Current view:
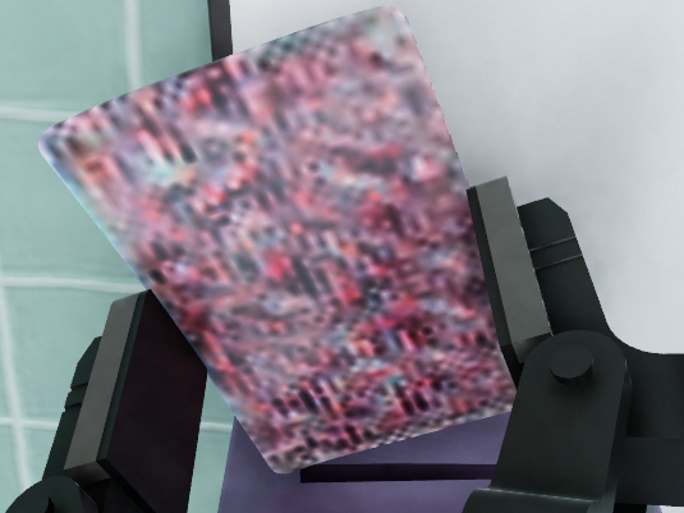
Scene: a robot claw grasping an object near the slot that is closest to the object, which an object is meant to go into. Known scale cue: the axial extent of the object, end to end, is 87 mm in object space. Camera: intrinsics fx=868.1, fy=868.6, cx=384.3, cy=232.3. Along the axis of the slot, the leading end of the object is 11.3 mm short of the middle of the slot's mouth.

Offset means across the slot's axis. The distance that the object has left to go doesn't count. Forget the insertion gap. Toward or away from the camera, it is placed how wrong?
Too much toward the camera
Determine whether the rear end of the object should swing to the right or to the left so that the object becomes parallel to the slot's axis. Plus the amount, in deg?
right, 19°
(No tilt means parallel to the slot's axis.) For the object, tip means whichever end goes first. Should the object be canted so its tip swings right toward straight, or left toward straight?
Left
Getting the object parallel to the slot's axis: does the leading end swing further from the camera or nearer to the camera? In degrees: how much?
nearer, 11°
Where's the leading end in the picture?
(408, 437)
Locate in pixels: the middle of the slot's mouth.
(444, 471)
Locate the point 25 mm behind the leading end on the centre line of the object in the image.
(364, 354)
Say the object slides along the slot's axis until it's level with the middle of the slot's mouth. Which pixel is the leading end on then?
(407, 479)
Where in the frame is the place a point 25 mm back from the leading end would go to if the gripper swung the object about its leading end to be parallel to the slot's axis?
(410, 334)
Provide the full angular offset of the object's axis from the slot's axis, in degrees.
22°
